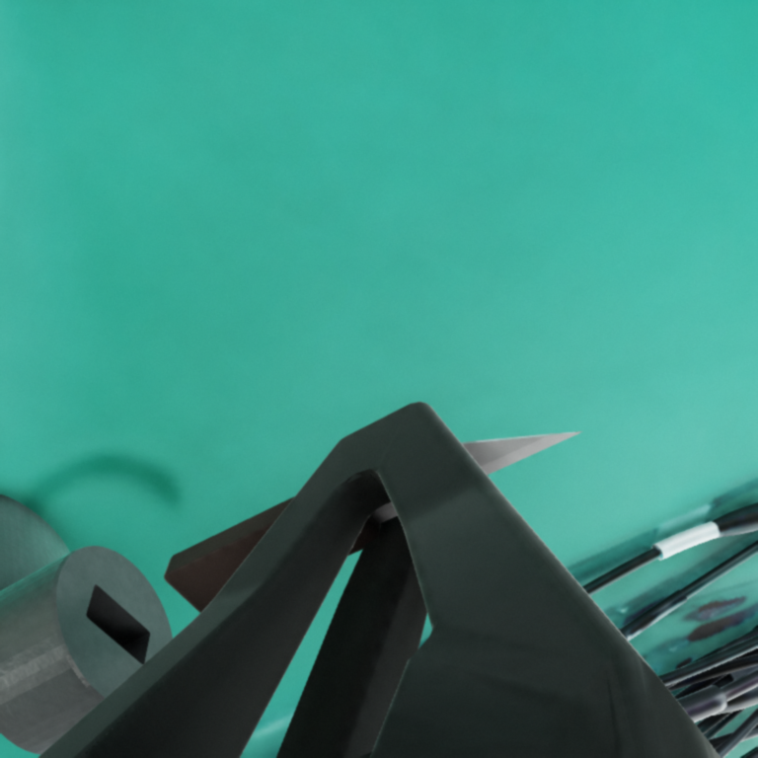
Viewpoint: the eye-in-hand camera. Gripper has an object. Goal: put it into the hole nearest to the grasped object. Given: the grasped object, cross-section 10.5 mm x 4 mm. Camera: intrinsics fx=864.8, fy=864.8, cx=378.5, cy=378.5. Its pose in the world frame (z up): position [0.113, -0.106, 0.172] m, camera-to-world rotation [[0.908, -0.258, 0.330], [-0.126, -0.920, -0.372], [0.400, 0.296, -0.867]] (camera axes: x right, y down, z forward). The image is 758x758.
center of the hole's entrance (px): (119, 624)
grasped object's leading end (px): (184, 589)
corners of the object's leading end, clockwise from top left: (165, 558), (209, 600), (203, 620), (158, 578)
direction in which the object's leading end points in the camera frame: [-0.83, 0.43, 0.36]
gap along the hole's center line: 12.7 mm
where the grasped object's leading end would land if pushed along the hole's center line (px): (118, 624)
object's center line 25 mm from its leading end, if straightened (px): (323, 516)
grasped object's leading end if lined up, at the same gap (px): (185, 589)

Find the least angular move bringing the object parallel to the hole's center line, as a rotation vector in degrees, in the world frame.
[-3, 8, -3]

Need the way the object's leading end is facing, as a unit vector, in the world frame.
[-0.74, -0.43, -0.51]

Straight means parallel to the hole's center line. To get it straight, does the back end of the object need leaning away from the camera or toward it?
Away from the camera

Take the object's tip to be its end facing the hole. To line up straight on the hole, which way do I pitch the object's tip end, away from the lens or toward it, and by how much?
Toward the lens, 8°

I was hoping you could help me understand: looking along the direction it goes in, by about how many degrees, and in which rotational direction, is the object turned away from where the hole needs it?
2° clockwise

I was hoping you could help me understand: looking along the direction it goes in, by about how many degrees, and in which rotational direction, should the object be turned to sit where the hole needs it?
2° counterclockwise

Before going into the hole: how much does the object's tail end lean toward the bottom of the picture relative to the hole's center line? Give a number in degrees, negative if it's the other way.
2

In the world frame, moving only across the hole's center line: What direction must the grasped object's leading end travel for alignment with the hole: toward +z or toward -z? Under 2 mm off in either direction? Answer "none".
none

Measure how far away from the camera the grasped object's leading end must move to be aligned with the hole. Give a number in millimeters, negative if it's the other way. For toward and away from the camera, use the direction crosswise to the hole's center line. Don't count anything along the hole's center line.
0.3
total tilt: 9°
